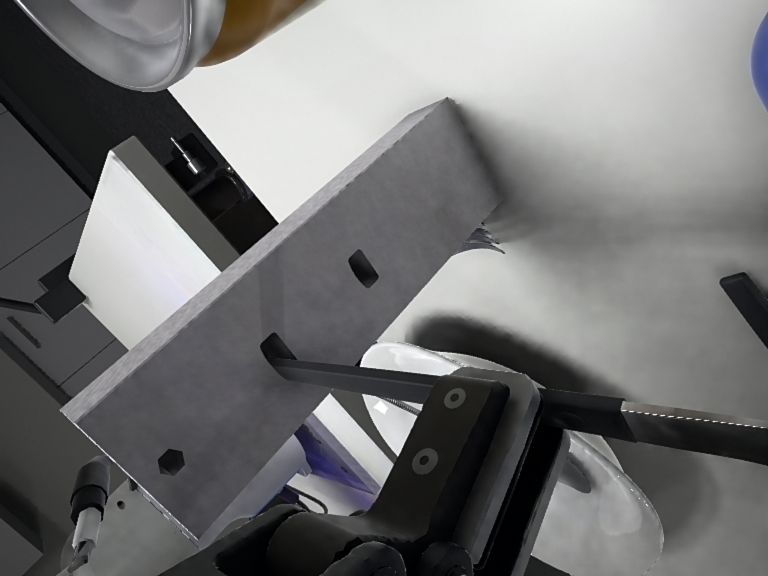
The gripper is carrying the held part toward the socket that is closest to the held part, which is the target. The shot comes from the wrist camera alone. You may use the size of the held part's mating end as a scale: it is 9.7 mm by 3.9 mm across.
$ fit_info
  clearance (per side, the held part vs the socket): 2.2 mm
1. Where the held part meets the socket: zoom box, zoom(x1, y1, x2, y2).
zoom(220, 300, 370, 450)
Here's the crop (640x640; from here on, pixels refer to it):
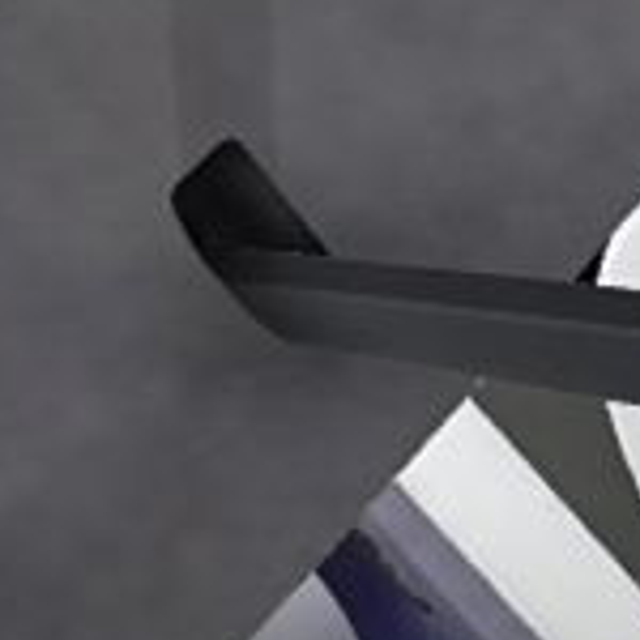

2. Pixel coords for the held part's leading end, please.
(252, 295)

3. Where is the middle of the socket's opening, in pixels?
(248, 234)

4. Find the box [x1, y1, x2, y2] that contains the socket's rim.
[171, 140, 330, 319]

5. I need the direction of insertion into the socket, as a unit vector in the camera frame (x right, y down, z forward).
[-0.60, 0.04, 0.80]

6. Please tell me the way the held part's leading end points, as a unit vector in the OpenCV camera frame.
[-0.74, 0.00, 0.68]

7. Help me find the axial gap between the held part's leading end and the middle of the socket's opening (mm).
2 mm

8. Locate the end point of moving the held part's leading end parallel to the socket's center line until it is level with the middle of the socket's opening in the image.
(239, 293)

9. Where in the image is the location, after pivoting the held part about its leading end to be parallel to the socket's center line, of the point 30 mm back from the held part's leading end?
(456, 329)

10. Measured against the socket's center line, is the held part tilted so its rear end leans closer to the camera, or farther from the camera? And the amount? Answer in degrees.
farther, 11 degrees

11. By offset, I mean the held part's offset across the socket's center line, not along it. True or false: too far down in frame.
True

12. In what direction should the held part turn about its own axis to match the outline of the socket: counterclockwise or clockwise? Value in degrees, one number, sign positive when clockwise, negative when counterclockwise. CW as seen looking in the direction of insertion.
9

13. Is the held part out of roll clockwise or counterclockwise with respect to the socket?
counterclockwise
